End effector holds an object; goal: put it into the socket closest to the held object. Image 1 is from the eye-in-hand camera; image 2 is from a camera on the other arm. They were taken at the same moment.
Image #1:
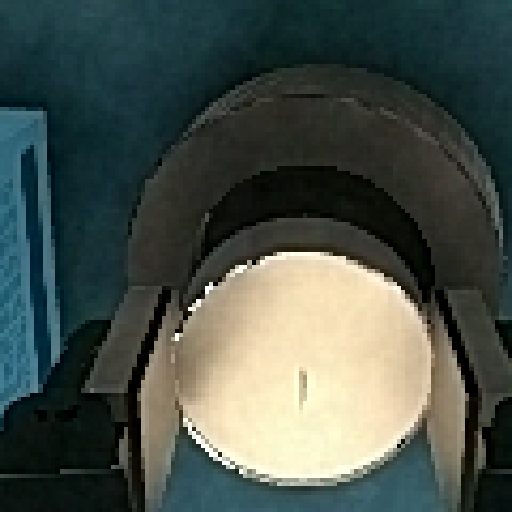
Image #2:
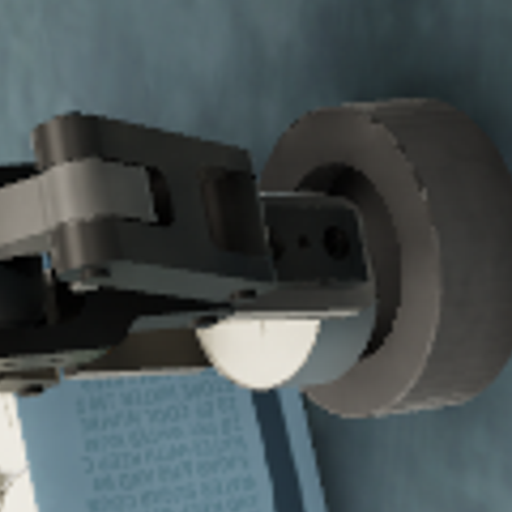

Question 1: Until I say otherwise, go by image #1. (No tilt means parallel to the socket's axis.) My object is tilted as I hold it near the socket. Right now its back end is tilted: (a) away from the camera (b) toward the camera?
b
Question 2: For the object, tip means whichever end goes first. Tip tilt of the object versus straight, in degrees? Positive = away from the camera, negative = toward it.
+3°
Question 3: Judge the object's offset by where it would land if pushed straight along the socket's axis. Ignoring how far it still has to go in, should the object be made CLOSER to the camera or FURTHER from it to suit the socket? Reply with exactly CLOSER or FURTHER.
CLOSER
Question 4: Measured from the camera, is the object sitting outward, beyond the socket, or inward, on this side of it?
Outward
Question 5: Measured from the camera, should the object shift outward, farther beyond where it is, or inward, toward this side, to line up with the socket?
Inward
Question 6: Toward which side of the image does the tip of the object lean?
Left
